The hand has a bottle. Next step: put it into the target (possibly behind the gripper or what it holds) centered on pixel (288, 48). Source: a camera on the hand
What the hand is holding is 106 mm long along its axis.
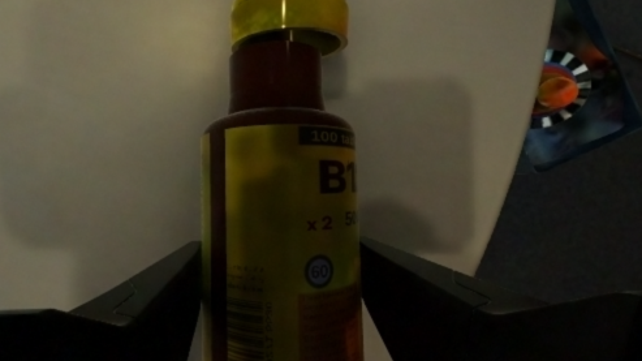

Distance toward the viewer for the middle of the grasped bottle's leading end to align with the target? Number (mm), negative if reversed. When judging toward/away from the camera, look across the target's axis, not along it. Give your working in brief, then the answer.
Leading end at (274, 61), target at (288, 48)
Gap along the axis ≈ 5.0 mm
Pushed straight in, it lands at (274, 46)
Its miss has a component of 3.2 px toward the viewer
Scale that way ≈ 0.92 px/mm
Offset = 3.2 / 0.92 = 3.5 mm
Answer: -3.5
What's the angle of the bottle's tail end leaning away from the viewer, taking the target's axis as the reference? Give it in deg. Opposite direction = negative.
-7
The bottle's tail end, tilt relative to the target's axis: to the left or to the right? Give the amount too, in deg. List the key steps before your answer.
Leading end at (274, 61)
50 mm back along its center line: (278, 210)
If it were straight, that would be at (277, 208)
The difference has a component of 0.9 px to the right
At about 2.99 px/mm, that's 0.9 / 2.99 = 0.3 mm
Its tail end leans asin(0.3 / 50) = 0° that way
Answer: 0°
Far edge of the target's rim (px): (287, 62)
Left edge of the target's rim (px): (238, 51)
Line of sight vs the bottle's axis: 68°
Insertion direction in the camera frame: [-0.02, -1.00, -0.05]
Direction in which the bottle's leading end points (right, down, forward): [-0.02, -1.00, 0.07]
